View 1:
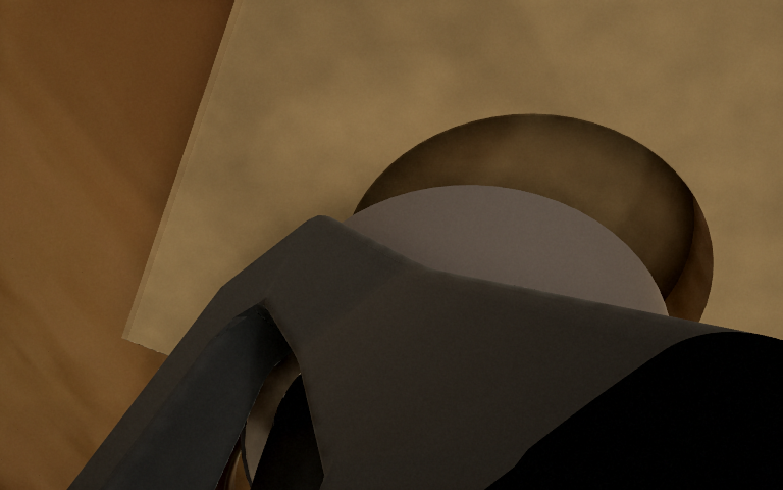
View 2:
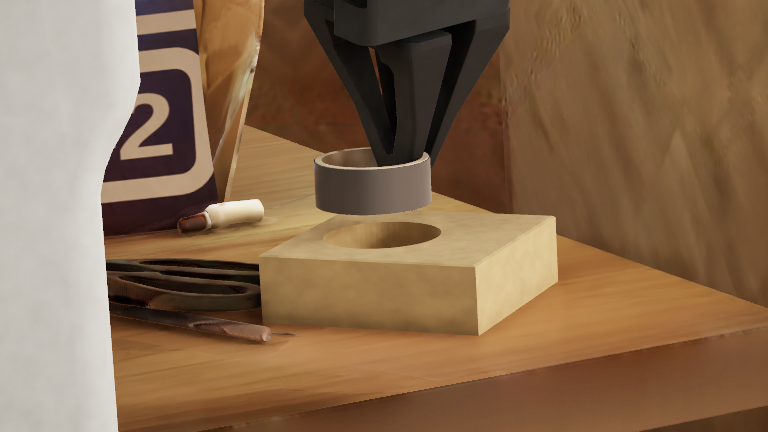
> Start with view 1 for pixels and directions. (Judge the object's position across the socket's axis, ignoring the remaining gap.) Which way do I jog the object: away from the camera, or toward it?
toward

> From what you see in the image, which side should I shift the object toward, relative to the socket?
The right

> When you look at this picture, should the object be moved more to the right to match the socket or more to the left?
right
